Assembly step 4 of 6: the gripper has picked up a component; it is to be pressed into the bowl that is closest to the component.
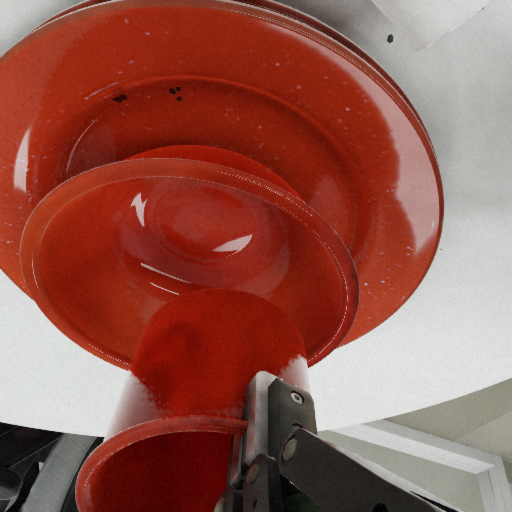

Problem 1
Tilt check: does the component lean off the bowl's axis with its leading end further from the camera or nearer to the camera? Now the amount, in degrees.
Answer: Further, 14 degrees
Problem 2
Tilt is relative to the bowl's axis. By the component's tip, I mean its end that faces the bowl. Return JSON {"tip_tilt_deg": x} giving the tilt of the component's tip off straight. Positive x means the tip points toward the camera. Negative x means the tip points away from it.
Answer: {"tip_tilt_deg": -14}
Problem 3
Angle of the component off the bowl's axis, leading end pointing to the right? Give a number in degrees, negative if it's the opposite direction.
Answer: -1
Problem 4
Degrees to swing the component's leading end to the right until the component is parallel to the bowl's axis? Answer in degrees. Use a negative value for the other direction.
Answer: 1
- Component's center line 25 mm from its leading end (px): [219, 390]
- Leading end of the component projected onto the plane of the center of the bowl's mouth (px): [227, 319]
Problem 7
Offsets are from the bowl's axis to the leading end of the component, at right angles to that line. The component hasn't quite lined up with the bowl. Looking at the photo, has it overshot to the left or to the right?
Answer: It has overshot to the right.
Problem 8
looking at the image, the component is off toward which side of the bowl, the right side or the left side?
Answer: the right side
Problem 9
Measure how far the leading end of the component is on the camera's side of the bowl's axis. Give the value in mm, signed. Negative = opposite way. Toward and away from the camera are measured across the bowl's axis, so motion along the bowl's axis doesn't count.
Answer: -10
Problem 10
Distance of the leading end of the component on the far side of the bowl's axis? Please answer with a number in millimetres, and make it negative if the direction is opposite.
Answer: 10
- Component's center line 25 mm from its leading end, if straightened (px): [216, 399]
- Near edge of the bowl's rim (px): [203, 180]
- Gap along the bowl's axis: 20 mm
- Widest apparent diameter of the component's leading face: 161 px
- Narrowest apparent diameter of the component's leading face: 121 px
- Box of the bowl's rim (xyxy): [34, 177, 341, 380]
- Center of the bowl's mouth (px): [188, 300]
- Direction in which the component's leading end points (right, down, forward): [0.01, -0.53, 0.85]
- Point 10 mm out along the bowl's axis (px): [184, 316]
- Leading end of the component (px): [222, 352]
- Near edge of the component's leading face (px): [236, 287]
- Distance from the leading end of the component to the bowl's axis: 23 mm
